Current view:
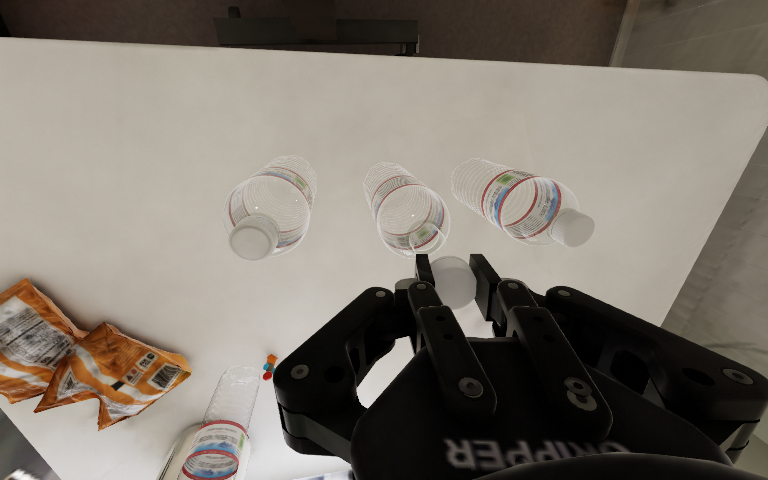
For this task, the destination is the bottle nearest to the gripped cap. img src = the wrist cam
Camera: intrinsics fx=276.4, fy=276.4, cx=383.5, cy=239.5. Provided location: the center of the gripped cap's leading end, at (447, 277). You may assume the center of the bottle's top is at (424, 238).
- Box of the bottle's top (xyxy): [405, 220, 443, 255]

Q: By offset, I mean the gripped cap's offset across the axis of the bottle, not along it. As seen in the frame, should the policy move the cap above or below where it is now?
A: Above
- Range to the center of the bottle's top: 21.6 cm
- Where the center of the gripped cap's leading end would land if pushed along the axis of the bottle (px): (421, 240)

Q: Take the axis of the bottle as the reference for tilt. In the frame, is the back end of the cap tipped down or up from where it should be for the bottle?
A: up

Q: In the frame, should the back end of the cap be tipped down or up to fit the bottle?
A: down

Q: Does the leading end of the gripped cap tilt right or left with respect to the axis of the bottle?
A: Right

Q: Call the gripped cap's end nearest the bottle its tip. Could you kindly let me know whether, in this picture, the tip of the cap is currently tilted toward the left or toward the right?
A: The tip is tilted toward the right.
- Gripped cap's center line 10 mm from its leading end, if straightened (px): (454, 286)
